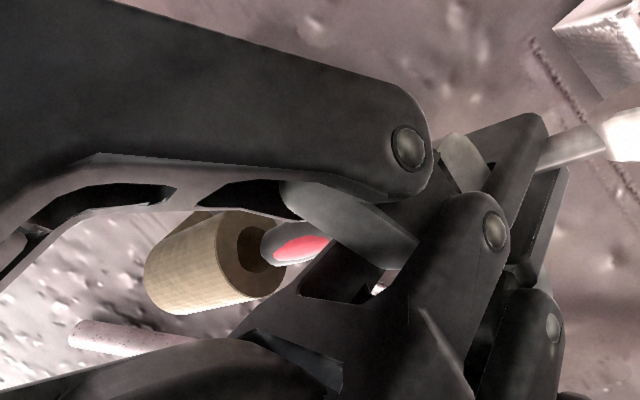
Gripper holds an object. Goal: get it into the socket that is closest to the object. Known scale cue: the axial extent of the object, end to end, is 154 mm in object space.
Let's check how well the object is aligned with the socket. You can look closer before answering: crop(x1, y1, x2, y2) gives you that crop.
crop(190, 150, 340, 300)
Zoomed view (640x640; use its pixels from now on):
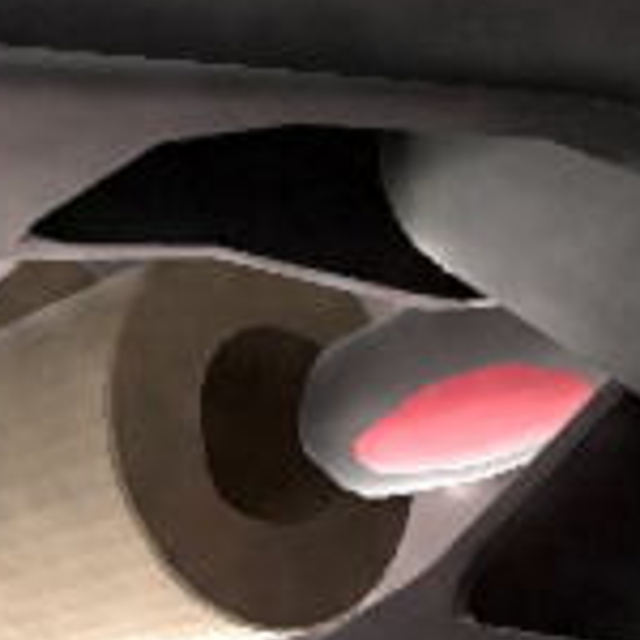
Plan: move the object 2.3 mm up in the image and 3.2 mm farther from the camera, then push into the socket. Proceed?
No. That move goes the wrong way. Tilt the object's back end 12° farther from the camera, pivoting on its leading end. Move the object 2.3 mm up in the image and 3.2 mm closer to the camera. Then slide it straight in.
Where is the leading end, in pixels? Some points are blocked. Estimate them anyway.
(335, 427)
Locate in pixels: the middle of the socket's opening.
(280, 423)
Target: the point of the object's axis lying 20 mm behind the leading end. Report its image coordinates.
(447, 388)
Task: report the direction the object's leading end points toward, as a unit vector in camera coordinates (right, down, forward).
[-0.67, 0.30, 0.68]
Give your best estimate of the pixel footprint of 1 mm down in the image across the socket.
9.2
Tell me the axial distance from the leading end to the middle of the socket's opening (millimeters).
4.6
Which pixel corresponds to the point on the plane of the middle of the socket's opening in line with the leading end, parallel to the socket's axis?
(306, 436)
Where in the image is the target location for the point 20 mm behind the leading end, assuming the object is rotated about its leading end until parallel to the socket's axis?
(475, 382)
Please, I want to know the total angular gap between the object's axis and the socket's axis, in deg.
12
